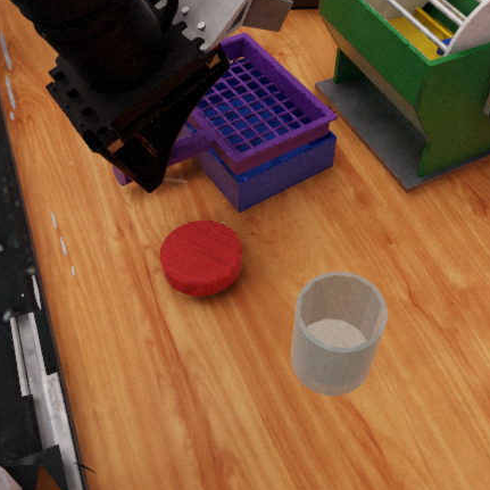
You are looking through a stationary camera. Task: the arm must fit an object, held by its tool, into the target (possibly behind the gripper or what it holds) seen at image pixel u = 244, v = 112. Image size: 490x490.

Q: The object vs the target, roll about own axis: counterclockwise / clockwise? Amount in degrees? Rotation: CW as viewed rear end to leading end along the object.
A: 0 degrees

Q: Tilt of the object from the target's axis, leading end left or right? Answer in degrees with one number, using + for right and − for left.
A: -1

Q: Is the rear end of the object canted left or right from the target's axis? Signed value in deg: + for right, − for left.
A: +1

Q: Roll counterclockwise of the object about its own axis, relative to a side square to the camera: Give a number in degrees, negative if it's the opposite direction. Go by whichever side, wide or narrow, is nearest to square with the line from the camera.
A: +34

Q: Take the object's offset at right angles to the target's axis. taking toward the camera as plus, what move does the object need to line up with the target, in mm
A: -5.6 mm

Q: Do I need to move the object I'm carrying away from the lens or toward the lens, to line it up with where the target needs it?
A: I need to move it away from the lens.

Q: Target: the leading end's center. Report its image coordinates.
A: [240, 109]

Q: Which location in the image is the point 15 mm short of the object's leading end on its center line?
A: [240, 96]

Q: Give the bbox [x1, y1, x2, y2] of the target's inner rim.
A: [157, 57, 333, 180]

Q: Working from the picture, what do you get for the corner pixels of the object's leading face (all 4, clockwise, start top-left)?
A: [154, 84], [243, 54], [328, 134], [236, 176]

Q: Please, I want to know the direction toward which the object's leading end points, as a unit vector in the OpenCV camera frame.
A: [-0.15, 0.65, 0.75]

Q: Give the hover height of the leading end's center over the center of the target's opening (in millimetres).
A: 8.9 mm

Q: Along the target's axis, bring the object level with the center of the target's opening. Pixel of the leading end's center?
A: [240, 116]

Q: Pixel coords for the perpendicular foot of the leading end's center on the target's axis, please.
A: [244, 105]
